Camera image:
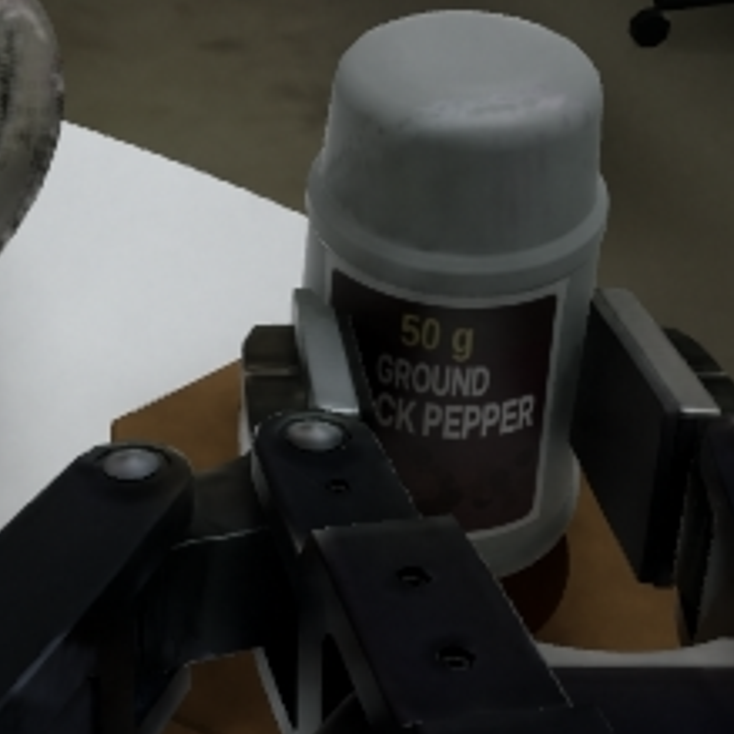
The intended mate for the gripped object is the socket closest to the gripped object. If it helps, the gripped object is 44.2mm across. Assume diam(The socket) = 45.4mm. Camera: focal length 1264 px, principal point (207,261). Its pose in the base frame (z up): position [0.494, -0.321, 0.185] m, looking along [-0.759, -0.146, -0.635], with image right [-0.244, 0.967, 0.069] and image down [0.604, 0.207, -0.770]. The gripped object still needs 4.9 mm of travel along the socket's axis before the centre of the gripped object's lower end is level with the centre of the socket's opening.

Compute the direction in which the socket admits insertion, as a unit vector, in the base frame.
[0.00, 0.00, -1.00]
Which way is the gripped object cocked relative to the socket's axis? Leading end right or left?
right
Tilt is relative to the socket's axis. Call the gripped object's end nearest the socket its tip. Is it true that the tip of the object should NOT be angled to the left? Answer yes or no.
no
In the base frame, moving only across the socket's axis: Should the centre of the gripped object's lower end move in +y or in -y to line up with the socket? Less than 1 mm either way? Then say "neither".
neither
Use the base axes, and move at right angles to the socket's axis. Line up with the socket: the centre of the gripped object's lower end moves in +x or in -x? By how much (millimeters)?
7.0 mm +x
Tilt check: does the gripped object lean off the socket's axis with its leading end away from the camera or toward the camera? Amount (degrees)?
1 degree toward
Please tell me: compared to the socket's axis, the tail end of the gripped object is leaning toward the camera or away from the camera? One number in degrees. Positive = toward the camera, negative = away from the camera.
-1
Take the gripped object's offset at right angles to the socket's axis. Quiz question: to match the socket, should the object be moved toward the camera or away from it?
Toward it
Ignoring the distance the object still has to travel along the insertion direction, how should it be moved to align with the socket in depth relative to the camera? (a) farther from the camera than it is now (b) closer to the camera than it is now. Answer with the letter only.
b
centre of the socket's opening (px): (415,529)
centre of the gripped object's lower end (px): (425,472)
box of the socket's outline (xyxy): [264, 417, 568, 662]
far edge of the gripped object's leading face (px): (451,379)
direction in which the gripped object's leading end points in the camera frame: [0.03, 0.81, 0.59]
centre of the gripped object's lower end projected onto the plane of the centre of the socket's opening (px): (420,493)
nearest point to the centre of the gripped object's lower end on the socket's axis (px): (421,508)
